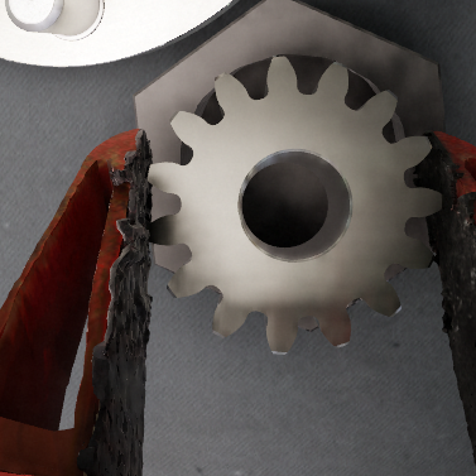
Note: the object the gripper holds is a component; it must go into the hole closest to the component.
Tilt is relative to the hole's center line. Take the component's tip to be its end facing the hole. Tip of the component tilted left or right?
Left

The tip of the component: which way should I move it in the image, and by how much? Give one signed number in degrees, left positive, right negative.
-4°

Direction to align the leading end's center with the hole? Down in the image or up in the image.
up

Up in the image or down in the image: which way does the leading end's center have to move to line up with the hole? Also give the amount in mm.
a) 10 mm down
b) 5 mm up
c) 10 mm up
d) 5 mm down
b

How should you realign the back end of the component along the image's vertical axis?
Tilt it down

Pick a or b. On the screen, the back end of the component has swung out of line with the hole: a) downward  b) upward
b

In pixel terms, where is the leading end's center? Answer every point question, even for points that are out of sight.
(284, 205)

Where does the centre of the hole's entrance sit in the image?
(294, 169)

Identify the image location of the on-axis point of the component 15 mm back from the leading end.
(290, 205)

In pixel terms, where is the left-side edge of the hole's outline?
(179, 168)

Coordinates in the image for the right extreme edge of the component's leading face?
(402, 203)

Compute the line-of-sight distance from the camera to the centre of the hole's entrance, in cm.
12.3 cm

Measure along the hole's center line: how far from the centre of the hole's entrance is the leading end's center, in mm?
Unclear from nearly end-on: about 5 to 19 mm. A side view would settle it.

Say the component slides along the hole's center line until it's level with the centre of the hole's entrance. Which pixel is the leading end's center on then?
(286, 192)
